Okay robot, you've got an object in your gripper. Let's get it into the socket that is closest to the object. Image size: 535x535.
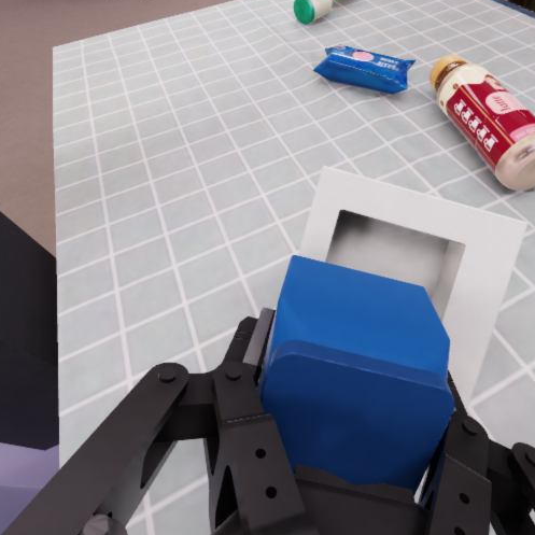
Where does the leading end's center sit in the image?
[341, 327]
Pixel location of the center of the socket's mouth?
[384, 288]
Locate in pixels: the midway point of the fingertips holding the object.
[340, 345]
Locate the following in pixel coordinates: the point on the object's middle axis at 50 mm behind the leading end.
[343, 415]
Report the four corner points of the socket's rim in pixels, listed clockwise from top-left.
[340, 208], [466, 244], [428, 366], [305, 330]
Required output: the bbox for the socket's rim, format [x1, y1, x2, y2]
[305, 208, 466, 366]
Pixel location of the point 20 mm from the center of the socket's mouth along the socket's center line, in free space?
[391, 300]
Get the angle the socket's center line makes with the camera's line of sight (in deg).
17°
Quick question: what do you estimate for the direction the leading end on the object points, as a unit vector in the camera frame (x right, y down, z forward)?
[0.04, -0.30, 0.95]
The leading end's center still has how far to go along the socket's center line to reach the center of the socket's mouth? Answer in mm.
11 mm
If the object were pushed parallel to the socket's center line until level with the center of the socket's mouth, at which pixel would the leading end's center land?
[340, 319]
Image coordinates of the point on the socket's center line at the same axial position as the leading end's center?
[388, 294]
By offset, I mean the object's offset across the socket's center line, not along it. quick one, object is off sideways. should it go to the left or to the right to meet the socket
to the right
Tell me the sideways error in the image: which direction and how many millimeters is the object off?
Left, 26 mm
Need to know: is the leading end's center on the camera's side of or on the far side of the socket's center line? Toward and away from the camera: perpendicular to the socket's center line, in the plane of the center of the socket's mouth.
far side
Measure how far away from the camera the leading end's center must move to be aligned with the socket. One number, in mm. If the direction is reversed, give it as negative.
-10
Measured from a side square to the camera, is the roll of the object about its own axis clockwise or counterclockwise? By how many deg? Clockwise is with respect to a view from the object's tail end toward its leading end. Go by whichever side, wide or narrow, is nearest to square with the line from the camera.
clockwise, 16°
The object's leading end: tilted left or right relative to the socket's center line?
right
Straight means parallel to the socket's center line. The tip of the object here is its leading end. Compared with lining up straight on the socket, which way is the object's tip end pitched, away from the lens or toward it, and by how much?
Toward the lens, 13°
